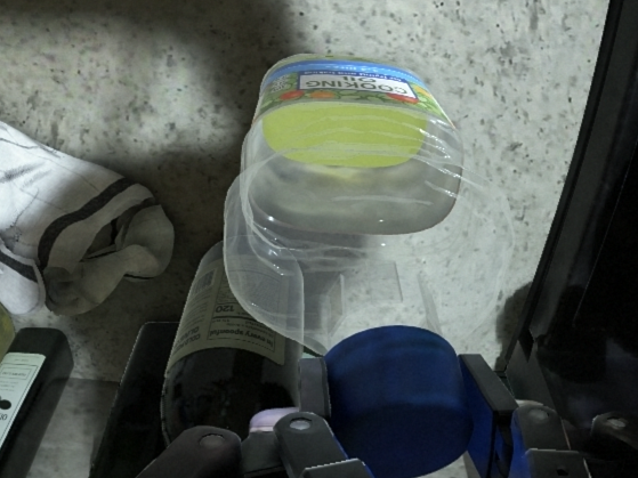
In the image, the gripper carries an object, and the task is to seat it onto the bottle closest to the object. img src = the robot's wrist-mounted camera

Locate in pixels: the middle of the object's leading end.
[387, 370]

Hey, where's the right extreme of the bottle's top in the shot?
[443, 339]

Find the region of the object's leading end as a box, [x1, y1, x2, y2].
[316, 322, 457, 410]

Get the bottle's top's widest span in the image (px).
116

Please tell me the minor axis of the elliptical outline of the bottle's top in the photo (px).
89

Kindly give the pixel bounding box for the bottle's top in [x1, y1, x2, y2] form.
[326, 299, 441, 389]

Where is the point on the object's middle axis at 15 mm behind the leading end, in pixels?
[393, 413]

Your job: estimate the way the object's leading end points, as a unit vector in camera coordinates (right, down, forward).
[-0.02, -0.76, 0.65]

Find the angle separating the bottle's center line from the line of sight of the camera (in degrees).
39.5

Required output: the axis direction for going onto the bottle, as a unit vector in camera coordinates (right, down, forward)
[0.03, -0.62, 0.78]

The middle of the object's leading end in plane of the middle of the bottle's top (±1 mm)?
no

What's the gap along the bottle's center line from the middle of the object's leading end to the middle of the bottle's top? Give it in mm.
10.7 mm

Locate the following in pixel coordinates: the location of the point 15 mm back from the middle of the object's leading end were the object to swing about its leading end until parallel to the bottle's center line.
[392, 406]

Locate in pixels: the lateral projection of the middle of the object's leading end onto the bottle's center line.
[388, 370]

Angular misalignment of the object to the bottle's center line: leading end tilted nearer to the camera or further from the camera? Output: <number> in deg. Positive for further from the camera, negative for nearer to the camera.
-11.2

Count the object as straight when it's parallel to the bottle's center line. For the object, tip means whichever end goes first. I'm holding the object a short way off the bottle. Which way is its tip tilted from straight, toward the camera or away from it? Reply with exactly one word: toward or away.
toward

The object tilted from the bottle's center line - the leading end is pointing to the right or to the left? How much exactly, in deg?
0.7° left
